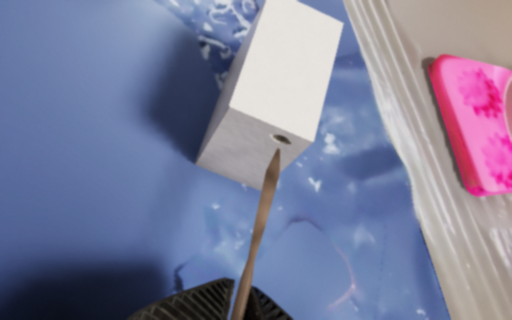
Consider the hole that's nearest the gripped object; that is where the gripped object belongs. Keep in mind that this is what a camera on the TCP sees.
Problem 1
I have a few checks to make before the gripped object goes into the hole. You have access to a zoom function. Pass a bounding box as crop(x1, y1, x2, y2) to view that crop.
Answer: crop(220, 120, 320, 220)
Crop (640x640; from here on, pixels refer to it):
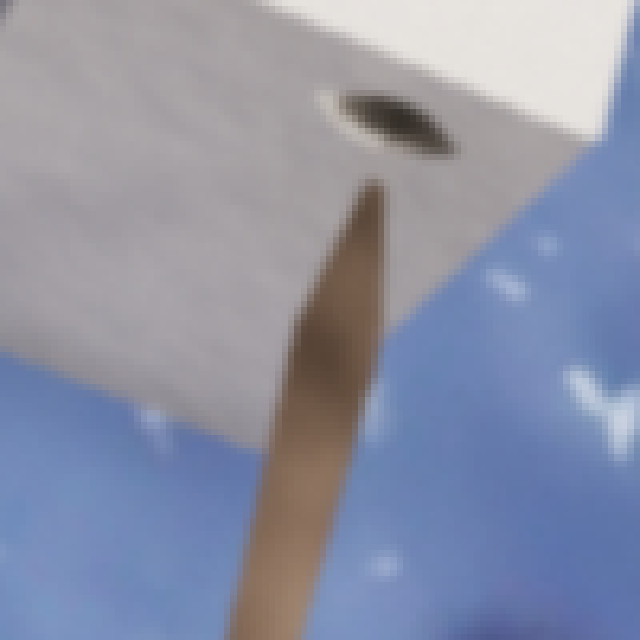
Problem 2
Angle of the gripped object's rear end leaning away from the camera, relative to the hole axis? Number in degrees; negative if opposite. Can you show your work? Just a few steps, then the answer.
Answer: If it were straight, the gripped object would be seen about 62° from end-on
It's seen about 61° from end-on
Its rear end leans 62 - 61 = 1° nearer to the camera, so its leading end points further from the camera
Answer: -1
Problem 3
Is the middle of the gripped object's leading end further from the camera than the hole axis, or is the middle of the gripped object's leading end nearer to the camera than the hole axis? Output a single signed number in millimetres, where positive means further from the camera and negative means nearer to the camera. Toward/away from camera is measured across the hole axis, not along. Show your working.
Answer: Leading end at [376, 185], hole at [387, 124]
Gap along the axis ≈ 2.5 mm
Pushed straight in, it lands at [386, 148]
Its miss has a component of 23.5 px further from the camera
Scale that way ≈ 8.5 px/mm
Offset = 23.5 / 8.5 = 2.8 mm
Answer: 2.8
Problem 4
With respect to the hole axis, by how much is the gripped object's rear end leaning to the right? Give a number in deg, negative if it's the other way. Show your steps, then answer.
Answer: Leading end at [376, 185]
20 mm back along its center line: [300, 495]
If it were straight, that would be at [287, 494]
The difference has a component of 12.7 px to the right
At about 18.3 px/mm, that's 12.7 / 18.3 = 0.7 mm
Its rear end leans asin(0.7 / 20) = 2° that way, so its leading end points to the left
Answer: 2
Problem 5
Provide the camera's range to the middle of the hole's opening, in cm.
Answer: 18.4 cm
